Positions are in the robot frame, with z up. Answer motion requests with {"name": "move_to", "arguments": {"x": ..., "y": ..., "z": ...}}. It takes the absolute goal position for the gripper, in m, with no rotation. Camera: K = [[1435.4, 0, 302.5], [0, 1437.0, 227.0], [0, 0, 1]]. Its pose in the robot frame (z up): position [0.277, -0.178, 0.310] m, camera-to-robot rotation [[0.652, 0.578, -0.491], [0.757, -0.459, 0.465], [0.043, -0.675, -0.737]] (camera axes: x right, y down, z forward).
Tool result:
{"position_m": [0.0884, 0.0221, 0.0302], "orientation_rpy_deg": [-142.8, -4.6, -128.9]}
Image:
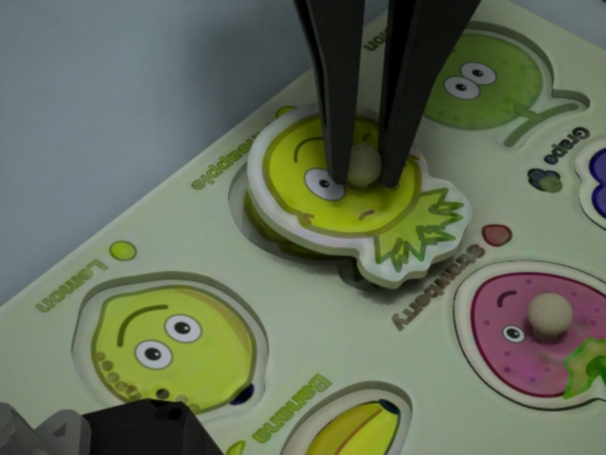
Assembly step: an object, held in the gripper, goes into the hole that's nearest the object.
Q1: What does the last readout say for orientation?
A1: [-142.8, -4.6, -128.9]
